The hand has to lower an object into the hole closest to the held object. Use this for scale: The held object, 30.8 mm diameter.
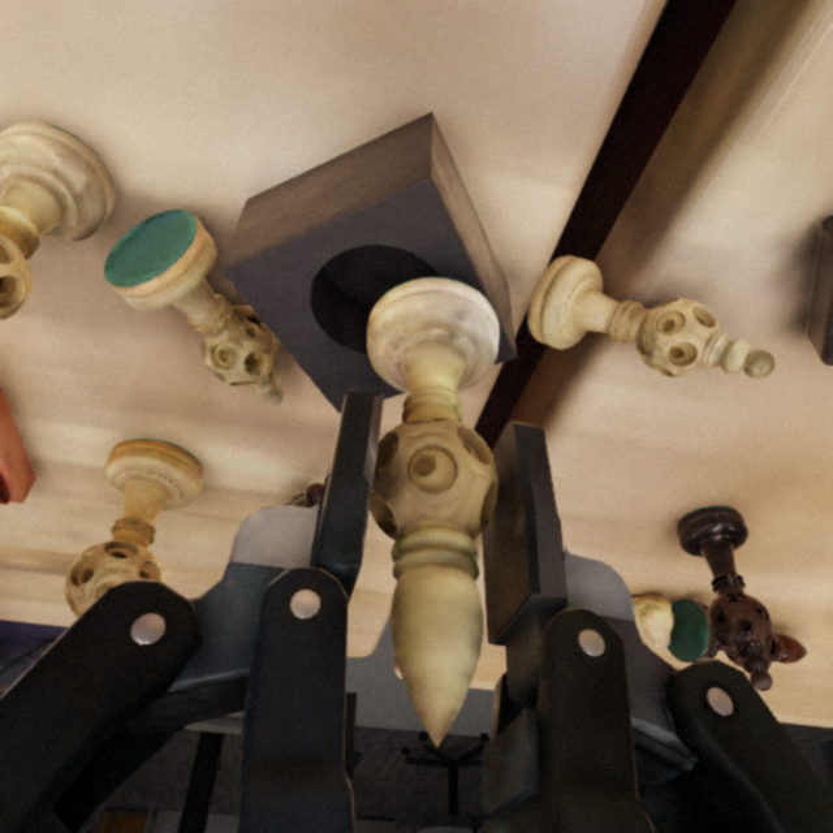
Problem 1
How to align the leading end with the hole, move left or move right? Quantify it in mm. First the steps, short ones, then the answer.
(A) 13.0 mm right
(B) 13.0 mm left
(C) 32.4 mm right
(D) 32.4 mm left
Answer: Leading end at (433, 328), hole at (379, 305)
Gap along the axis ≈ 5.7 mm
Pushed straight in, it lands at (433, 313)
Its miss has a component of 53.8 px right
Scale that way ≈ 4.13 px/mm
Offset = 53.8 / 4.13 = 13.0 mm
Answer: B

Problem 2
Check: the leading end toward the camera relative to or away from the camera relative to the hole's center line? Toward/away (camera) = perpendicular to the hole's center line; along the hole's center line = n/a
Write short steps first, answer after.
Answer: Leading end at (433, 328), hole at (379, 305)
Gap along the axis ≈ 5.7 mm
Pushed straight in, it lands at (433, 313)
Its miss has a component of 4.9 px away from the camera
Scale that way ≈ 3.28 px/mm
Offset = 4.9 / 3.28 = 1.5 mm
Answer: Away

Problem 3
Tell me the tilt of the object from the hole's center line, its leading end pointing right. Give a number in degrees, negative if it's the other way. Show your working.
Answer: Leading end at (433, 328)
50 mm back along its center line: (431, 506)
If it were straight, that would be at (431, 505)
The difference has a component of 0.1 px right
At about 5.43 px/mm, that's 0.1 / 5.43 = 0.0 mm
Its tail end leans asin(0.0 / 50) = 0° that way
Answer: 0

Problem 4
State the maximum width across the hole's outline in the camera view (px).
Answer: 139 px

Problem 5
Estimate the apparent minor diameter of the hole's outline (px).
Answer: 110 px

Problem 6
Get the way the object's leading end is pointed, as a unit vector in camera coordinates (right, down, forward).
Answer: [0.02, -0.75, 0.66]

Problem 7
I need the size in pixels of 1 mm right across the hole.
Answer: 4.2
